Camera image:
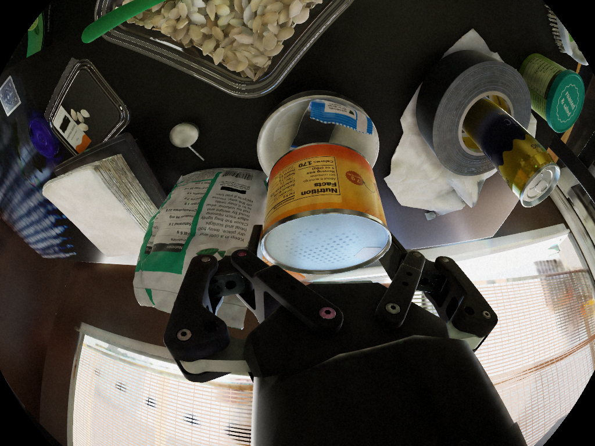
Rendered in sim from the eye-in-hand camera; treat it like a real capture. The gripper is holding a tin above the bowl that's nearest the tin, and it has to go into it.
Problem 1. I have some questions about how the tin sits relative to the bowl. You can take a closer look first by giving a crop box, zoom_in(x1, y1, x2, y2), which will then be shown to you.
zoom_in(180, 40, 420, 280)
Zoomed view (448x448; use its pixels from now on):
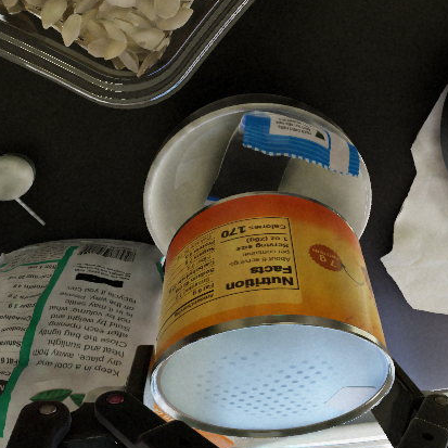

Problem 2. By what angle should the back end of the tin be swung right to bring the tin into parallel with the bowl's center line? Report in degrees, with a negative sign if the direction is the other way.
1

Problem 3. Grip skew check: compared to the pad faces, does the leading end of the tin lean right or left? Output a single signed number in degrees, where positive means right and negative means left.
1

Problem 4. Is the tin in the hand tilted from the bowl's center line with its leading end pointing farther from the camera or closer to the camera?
Closer

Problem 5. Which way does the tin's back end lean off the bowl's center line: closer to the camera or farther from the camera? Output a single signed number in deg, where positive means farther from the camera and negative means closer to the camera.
5

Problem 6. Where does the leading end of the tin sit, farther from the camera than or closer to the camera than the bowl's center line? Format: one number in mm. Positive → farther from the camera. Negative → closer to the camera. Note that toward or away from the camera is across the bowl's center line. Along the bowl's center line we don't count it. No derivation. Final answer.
0.1

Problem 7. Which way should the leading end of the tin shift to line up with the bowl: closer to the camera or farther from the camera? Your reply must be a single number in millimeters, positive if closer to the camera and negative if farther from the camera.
0.1
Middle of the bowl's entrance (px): (259, 212)
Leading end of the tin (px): (264, 269)
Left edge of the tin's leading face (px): (168, 279)
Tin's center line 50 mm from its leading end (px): (271, 372)
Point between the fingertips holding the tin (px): (261, 356)
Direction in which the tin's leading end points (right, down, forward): [0.01, -0.84, 0.55]
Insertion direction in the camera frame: [0.00, -0.78, 0.62]
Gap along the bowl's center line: 42.6 mm
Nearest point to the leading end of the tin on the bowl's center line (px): (265, 269)
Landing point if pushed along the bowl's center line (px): (258, 213)
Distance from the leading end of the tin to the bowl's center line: 0.6 mm
